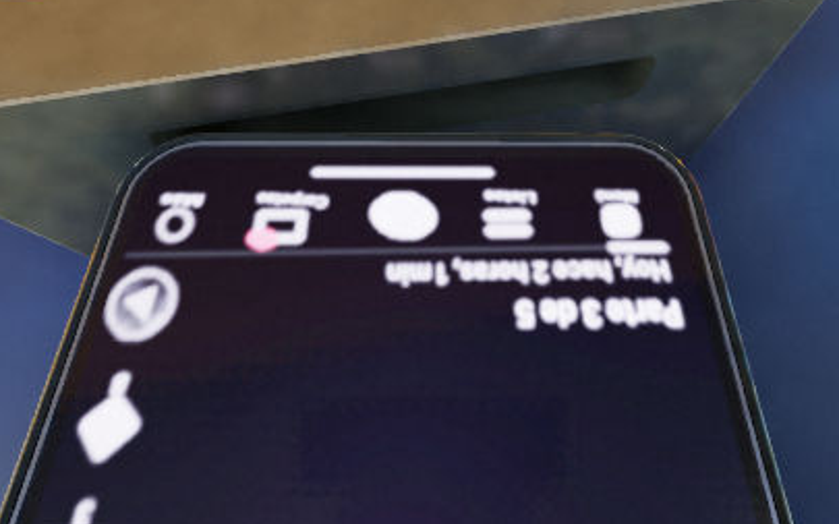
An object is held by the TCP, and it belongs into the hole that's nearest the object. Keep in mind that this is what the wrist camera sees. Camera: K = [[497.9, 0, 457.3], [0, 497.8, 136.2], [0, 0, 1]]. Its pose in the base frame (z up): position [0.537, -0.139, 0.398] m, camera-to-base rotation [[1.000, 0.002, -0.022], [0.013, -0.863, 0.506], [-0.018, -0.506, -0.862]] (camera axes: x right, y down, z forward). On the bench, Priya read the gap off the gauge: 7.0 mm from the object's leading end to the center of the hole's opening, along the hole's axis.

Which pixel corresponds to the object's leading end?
[417, 145]

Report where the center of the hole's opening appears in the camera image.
[413, 114]

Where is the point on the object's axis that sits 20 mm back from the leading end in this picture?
[412, 283]

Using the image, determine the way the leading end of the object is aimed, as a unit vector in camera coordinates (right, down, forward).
[-0.01, -0.87, 0.50]

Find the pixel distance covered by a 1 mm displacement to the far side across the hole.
3.5

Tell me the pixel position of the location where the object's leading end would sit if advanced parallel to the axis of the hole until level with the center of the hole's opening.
[411, 106]

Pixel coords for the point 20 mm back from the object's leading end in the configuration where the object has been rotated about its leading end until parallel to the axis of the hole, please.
[437, 280]

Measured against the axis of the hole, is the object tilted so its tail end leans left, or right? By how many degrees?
9 degrees left

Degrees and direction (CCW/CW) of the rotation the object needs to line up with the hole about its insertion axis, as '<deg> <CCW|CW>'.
3 CCW

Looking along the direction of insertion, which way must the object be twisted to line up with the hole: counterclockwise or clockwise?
counterclockwise

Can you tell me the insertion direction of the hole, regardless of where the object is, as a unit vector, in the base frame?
[-0.18, 0.98, 0.00]

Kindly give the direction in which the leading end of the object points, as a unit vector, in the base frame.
[-0.02, 1.00, 0.01]

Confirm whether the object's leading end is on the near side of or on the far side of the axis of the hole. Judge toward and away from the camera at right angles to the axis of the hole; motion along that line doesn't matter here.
Near side

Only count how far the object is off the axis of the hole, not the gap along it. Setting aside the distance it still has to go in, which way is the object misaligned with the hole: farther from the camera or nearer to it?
Nearer
